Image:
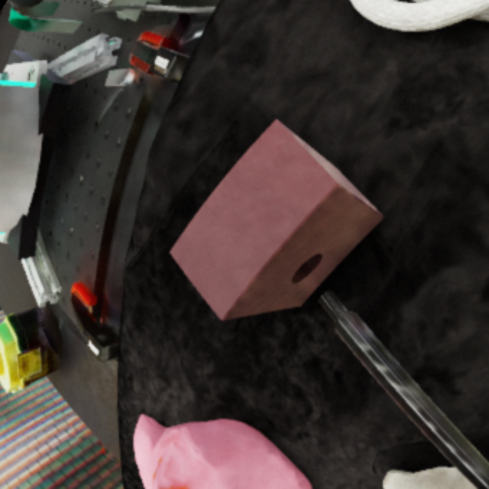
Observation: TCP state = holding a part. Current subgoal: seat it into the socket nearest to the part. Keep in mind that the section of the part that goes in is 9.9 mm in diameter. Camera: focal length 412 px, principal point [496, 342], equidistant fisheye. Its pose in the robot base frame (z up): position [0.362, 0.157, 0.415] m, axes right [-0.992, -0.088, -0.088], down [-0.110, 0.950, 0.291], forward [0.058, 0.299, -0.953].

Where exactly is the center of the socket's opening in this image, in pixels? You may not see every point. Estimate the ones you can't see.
[307, 268]
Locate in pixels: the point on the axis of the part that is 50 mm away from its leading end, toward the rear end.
[412, 399]
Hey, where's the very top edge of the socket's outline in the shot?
[322, 254]
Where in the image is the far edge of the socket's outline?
[310, 272]
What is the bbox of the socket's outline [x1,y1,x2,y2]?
[291, 253, 322, 283]
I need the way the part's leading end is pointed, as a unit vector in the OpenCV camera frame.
[-0.66, -0.75, -0.03]
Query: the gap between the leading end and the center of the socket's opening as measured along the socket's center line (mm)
13 mm
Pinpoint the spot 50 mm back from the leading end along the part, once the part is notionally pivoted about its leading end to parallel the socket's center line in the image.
[418, 392]
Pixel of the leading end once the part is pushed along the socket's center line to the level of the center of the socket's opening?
[302, 271]
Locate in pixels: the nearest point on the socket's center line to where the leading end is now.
[329, 292]
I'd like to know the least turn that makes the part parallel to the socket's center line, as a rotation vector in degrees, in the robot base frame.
[-5, -6, 1]
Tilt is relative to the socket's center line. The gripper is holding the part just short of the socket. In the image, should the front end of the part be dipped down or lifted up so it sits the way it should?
down
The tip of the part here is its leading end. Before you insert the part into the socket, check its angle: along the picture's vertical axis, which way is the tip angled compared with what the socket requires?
Up
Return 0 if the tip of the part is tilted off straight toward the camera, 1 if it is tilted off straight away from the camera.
1
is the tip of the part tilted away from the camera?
yes
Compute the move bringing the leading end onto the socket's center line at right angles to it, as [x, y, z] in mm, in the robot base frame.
[-0.6, -0.7, -2.4]
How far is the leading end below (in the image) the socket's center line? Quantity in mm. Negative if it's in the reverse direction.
2
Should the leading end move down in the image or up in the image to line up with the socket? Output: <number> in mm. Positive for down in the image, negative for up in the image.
-2
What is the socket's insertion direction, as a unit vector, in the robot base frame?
[0.75, -0.66, 0.00]
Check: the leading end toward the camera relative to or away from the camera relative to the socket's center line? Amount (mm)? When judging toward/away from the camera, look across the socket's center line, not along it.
toward, 2 mm
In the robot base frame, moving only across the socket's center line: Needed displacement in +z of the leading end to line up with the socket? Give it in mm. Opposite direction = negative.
-2
